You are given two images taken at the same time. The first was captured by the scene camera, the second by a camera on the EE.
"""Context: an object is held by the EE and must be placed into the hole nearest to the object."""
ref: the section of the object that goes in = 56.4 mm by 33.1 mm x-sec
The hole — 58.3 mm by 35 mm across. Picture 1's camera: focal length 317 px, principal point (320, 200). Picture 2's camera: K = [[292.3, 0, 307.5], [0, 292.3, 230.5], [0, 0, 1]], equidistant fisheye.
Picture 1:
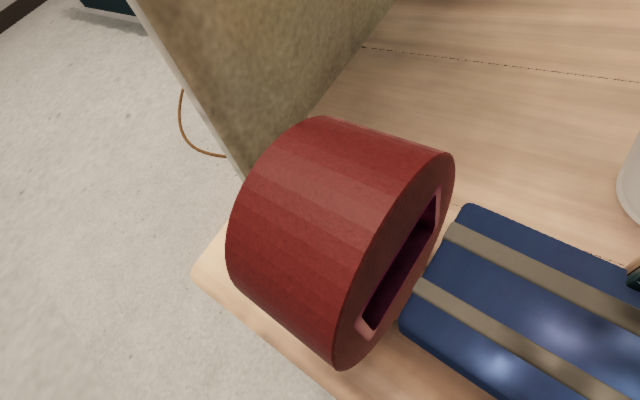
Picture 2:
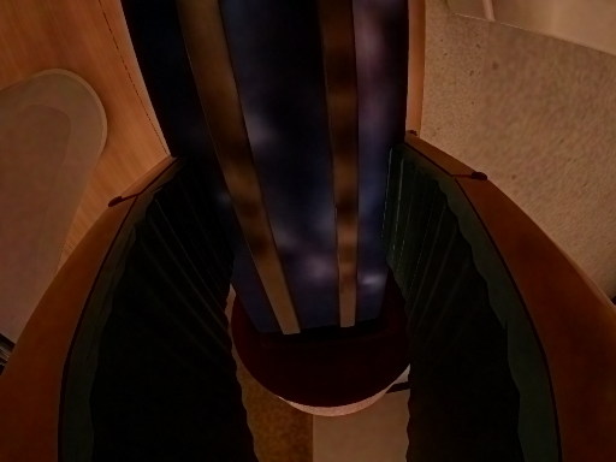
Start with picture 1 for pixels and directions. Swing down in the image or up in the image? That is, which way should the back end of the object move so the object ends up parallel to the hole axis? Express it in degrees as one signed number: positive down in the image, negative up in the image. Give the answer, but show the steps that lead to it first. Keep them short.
Leading end at (429, 266)
50 mm back along its center line: (565, 342)
If it were straight, that would be at (570, 339)
The difference has a component of 4.9 px down in the image
At about 2.94 px/mm, that's 4.9 / 2.94 = 1.7 mm
Its back end leans asin(1.7 / 50) = 2° that way, so its leading end points up in the image
Answer: -2
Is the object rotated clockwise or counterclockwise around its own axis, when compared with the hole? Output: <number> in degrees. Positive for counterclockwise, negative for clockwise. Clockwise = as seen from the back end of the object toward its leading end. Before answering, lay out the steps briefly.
Across its leading end, its midline runs from (395, 325) to (459, 214)
Matched to the hole, that would run from (395, 324) to (459, 214)
So it's rolled about 1° counterclockwise
Answer: +1
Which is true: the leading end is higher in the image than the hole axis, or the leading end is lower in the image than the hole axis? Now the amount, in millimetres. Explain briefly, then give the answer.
Leading end at (429, 266), hole at (403, 264)
Gap along the axis ≈ 9.3 mm
Pushed straight in, it lands at (408, 255)
Its miss has a component of 10.1 px up in the image
Scale that way ≈ 2.34 px/mm
Offset = 10.1 / 2.34 = 4.3 mm
Answer: Higher, 4.3 mm
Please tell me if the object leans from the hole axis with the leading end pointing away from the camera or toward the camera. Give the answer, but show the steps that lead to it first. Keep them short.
If it were straight, the object would be seen about 81° from end-on
It's seen about 86° from end-on
Its back end leans 86 - 81 = 5° away from the camera, so its leading end points toward the camera
Answer: Toward
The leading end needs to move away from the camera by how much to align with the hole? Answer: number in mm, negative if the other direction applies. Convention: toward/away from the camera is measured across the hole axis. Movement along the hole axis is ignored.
-0.8
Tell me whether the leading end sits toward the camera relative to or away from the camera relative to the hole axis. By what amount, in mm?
Away, 0.8 mm
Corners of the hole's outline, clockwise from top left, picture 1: (436, 190), (434, 228), (373, 332), (360, 315)
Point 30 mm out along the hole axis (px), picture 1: (475, 303)
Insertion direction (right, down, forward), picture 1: [-0.77, -0.38, 0.51]
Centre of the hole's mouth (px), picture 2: (326, 307)
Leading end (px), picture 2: (316, 301)
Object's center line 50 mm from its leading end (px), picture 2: (303, 224)
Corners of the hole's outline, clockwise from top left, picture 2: (269, 283), (376, 270), (390, 331), (269, 345)
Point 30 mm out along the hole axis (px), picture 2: (321, 276)
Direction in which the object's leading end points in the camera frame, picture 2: [0.11, 0.71, 0.70]
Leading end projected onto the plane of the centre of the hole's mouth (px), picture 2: (317, 309)
